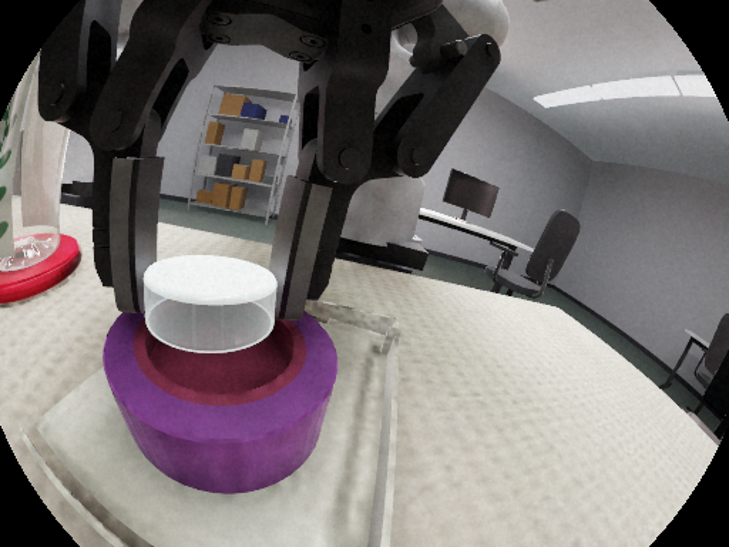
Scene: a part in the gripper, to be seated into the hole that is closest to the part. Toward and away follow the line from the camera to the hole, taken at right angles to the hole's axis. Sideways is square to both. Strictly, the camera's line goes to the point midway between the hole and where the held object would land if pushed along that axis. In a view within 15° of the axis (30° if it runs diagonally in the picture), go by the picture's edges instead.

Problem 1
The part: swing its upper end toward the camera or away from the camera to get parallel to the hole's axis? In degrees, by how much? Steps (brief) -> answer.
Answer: Leading end at (209, 316)
10 mm back along its center line: (210, 282)
If it were straight, that would be at (210, 283)
The difference has a component of 1.9 px away from the camera
At about 1.66 px/mm, that's 1.9 / 1.66 = 1.1 mm
Its upper end leans asin(1.1 / 10) = 6° that way, so its leading end points toward the camera
Final answer: toward, 6°

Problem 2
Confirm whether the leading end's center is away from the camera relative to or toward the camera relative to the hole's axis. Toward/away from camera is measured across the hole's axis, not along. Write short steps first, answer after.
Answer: Leading end at (209, 316), hole at (219, 336)
Gap along the axis ≈ 4.2 mm
Pushed straight in, it lands at (209, 328)
Its miss has a component of 7.1 px away from the camera
Scale that way ≈ 2.07 px/mm
Offset = 7.1 / 2.07 = 3.4 mm
Final answer: away

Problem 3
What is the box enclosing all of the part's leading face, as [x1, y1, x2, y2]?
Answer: [145, 291, 274, 353]

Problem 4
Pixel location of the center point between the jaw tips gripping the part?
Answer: (210, 282)

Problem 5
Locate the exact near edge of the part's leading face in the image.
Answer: (209, 353)

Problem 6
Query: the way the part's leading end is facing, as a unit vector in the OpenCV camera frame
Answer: [-0.20, 0.95, 0.23]
